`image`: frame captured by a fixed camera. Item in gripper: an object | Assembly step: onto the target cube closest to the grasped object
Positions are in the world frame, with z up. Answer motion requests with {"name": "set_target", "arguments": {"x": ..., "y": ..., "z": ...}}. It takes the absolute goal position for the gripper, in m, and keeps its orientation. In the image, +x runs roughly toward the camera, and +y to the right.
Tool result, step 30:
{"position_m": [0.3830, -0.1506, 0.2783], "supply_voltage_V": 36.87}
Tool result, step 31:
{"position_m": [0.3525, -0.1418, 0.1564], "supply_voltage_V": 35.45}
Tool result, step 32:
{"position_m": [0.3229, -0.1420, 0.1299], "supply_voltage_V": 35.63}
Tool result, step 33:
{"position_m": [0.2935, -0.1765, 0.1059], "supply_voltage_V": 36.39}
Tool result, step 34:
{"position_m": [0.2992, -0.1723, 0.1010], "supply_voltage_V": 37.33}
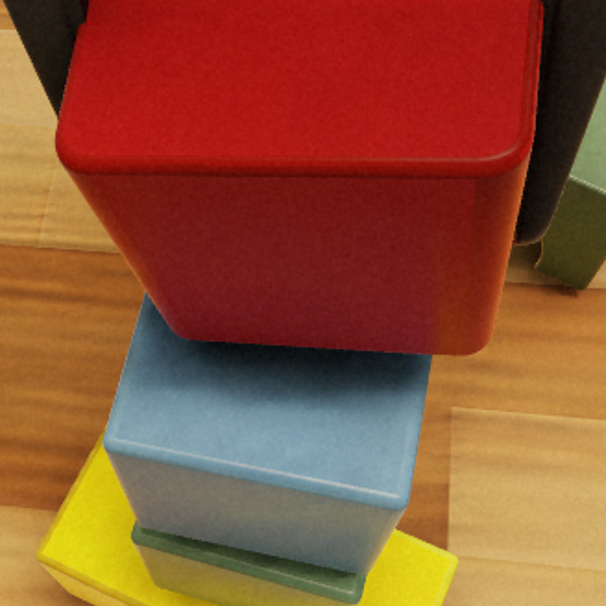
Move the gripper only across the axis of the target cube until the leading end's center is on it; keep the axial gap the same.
{"name": "set_target", "arguments": {"x": 0.3100, "y": -0.1774, "z": 0.1010}}

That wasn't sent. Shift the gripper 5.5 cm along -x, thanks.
{"name": "set_target", "arguments": {"x": 0.2442, "y": -0.1723, "z": 0.1010}}

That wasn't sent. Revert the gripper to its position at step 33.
{"name": "set_target", "arguments": {"x": 0.2935, "y": -0.1765, "z": 0.1059}}
